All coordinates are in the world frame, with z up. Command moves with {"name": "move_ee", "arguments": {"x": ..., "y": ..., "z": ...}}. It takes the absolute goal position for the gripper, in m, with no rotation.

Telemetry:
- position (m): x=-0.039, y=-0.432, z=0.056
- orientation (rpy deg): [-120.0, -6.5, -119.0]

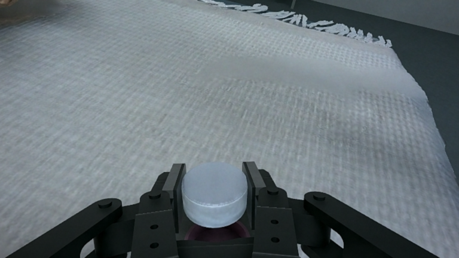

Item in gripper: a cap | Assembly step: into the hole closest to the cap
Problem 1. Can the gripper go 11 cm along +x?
{"name": "move_ee", "arguments": {"x": 0.071, "y": -0.432, "z": 0.056}}
